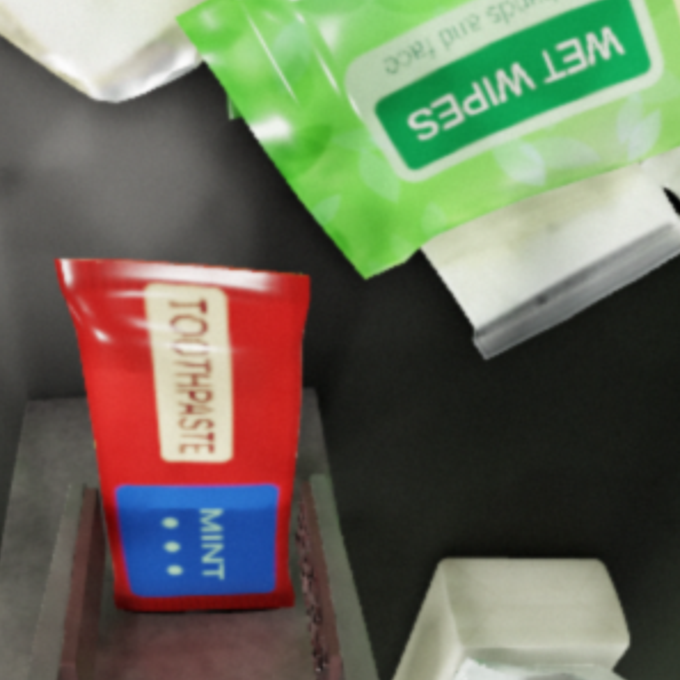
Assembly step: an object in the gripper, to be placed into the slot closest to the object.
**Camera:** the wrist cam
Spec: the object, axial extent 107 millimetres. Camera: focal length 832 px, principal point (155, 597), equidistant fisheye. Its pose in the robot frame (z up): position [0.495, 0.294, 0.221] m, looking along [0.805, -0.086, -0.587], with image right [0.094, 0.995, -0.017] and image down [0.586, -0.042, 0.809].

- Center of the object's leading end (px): (205, 608)
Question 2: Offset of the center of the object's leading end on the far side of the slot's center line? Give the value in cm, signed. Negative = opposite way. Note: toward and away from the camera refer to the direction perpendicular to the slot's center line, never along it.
-0.24
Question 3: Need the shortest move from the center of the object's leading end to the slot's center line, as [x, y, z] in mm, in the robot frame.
[0.0, 0.0, -2.4]
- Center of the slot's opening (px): (204, 604)
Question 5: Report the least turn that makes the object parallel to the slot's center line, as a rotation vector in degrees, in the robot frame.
[0, 0, -1]
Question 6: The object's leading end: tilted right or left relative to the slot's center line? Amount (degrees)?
Right, 0.6 deg
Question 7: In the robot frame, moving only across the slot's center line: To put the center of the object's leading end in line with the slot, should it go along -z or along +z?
-z
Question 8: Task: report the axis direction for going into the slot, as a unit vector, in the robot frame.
[1.00, -0.02, 0.00]
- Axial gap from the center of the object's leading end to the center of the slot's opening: 0.15 cm
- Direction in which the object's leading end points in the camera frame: [0.09, 0.59, 0.80]
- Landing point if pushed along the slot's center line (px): (205, 611)
